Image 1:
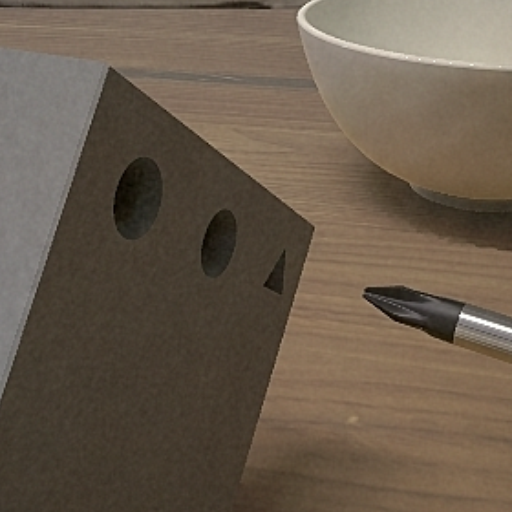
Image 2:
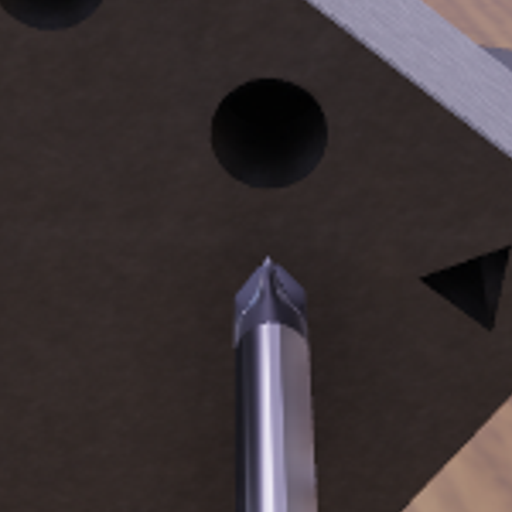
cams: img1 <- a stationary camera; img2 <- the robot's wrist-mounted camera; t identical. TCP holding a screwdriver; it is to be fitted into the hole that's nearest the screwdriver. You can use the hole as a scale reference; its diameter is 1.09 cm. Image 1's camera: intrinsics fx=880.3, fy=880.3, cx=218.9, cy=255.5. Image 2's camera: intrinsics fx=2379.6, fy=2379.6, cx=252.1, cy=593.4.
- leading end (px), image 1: (364, 292)
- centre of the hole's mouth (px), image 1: (219, 243)
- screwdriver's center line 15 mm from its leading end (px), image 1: (467, 326)
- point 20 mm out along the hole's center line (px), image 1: (339, 273)
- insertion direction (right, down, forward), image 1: [-0.86, -0.22, 0.46]
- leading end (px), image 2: (269, 266)
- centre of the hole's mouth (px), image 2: (268, 134)
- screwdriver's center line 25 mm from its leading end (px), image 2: (272, 431)
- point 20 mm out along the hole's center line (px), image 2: (268, 223)
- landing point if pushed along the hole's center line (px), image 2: (269, 157)
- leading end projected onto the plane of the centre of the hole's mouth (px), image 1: (220, 256)
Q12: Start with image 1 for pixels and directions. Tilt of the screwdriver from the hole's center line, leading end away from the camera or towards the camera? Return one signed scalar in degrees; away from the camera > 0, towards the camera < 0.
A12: -3
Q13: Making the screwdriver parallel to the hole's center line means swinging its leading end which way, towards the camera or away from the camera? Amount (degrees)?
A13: away, 3°
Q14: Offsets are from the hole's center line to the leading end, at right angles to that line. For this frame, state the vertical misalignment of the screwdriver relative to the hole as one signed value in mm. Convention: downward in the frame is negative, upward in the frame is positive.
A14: -1.9 mm
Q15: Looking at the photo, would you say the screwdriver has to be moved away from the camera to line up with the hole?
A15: No
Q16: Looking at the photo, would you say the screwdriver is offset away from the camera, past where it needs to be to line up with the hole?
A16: Yes
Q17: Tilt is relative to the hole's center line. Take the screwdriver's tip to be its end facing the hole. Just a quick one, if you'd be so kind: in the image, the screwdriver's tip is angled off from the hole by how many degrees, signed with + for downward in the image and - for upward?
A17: -4°
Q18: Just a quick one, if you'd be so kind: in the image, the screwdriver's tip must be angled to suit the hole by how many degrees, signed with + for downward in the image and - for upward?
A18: +4°
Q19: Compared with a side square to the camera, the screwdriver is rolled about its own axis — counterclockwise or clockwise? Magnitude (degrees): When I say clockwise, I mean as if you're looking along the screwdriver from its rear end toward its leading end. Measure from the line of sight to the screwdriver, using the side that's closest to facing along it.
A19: clockwise, 7°
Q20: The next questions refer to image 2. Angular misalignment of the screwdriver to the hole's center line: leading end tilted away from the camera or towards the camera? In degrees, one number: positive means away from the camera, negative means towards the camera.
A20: -5
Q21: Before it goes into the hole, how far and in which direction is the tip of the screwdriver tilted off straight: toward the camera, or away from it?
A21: 5° toward the camera
